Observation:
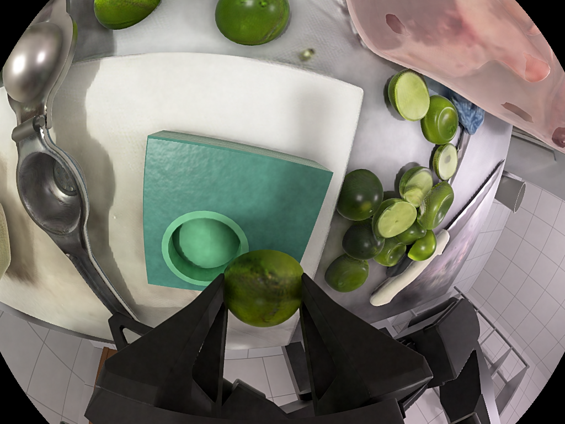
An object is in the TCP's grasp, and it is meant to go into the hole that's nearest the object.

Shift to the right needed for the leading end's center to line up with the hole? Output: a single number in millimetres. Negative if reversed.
-31.3
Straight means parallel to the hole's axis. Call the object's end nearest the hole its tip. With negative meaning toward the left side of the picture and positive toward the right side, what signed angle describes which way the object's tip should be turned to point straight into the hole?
-8°
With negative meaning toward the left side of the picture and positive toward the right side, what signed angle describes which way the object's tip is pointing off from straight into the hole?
+8°
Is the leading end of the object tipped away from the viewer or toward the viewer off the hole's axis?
away
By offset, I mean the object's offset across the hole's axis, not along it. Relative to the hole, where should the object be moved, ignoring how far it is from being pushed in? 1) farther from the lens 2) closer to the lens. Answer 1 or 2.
2
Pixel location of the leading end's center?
(263, 284)
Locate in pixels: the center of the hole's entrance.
(204, 252)
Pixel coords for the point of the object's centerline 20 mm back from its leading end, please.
(265, 313)
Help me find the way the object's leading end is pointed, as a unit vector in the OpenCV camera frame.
[-0.12, -0.40, 0.91]
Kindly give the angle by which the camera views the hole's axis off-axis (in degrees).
37°
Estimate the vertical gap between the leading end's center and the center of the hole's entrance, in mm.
24.7 mm
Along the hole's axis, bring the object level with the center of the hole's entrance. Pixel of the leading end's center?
(256, 257)
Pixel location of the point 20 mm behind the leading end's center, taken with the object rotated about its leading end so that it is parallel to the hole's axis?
(271, 313)
